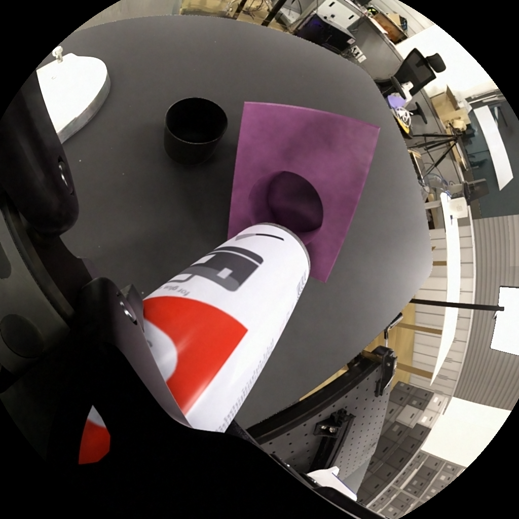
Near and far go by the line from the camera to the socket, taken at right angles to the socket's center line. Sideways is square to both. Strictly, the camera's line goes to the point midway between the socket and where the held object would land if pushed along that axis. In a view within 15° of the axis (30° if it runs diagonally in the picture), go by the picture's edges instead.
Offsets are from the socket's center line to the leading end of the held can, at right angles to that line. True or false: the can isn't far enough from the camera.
False

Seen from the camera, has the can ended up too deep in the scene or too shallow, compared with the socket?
Too deep

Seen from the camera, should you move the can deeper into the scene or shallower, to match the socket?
Shallower

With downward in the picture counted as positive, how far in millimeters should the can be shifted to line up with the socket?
-19.0 mm

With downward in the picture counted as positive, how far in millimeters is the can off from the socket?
+19.0 mm

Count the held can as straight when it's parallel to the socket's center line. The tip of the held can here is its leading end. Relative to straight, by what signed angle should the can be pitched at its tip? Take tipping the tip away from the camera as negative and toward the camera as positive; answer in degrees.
+3.6°

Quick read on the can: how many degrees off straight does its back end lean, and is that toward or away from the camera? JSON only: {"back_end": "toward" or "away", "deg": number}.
{"back_end": "toward", "deg": 3.6}
